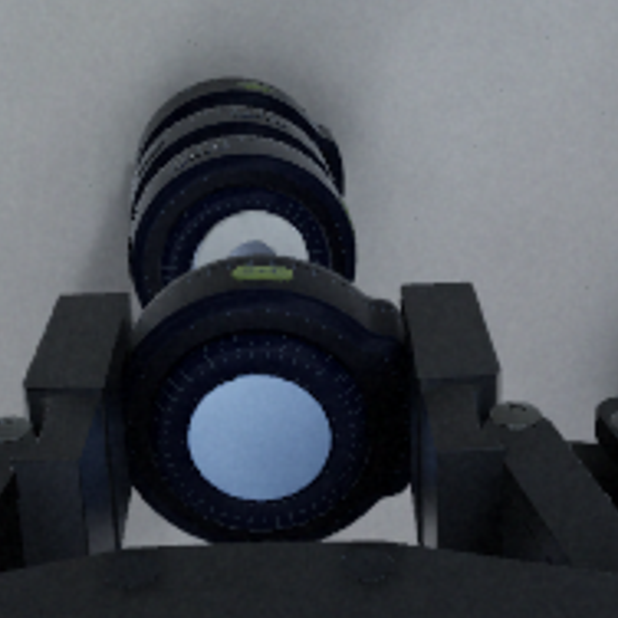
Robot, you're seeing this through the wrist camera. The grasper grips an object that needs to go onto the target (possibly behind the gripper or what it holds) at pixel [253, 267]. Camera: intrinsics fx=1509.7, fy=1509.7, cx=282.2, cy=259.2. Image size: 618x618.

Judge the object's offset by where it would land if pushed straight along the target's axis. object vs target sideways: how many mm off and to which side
1 mm, left
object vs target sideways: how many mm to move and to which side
1 mm, right
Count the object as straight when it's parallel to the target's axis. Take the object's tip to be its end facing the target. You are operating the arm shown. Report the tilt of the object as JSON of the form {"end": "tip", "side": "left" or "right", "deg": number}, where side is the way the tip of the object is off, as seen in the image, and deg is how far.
{"end": "tip", "side": "right", "deg": 6}
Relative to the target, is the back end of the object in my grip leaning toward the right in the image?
No
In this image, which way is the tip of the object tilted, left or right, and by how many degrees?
Right, 6 degrees
